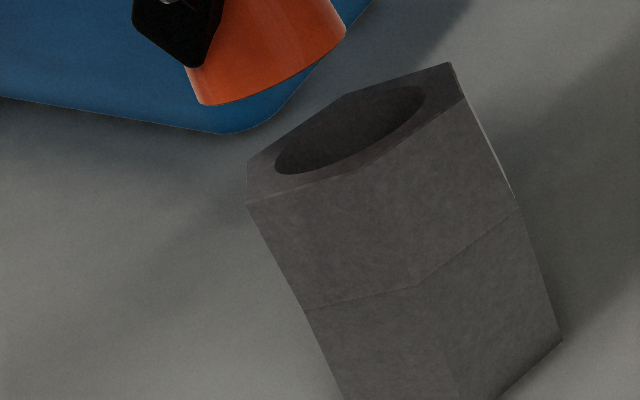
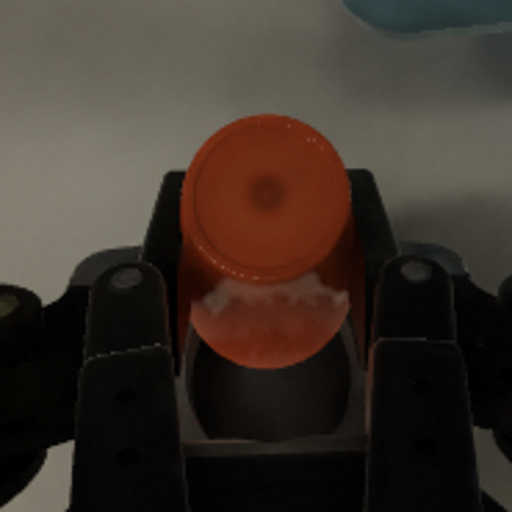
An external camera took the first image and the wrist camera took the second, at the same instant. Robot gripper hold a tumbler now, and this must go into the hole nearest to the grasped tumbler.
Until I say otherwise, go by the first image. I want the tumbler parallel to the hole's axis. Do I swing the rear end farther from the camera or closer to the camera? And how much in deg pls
farther, 1.5 degrees
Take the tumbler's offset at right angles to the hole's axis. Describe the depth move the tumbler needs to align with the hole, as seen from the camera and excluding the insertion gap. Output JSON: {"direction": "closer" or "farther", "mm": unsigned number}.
{"direction": "closer", "mm": 12}
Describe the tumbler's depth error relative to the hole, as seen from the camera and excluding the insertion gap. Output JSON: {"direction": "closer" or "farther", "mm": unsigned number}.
{"direction": "farther", "mm": 12}
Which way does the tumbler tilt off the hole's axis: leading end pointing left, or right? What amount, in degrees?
left, 1.1 degrees
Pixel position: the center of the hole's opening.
(349, 129)
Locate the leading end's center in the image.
(272, 64)
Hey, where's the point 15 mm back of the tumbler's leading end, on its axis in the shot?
(245, 11)
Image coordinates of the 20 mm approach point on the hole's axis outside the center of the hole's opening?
(313, 58)
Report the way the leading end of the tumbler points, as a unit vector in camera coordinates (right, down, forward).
[0.43, 0.84, 0.32]
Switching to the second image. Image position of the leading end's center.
(268, 268)
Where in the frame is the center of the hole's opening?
(271, 360)
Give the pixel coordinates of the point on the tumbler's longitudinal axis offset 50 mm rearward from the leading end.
(266, 196)
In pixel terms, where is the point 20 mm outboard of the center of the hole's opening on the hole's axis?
(270, 342)
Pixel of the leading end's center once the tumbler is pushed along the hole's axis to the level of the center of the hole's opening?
(269, 292)
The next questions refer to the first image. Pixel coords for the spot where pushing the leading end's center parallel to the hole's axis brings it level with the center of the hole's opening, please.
(309, 135)
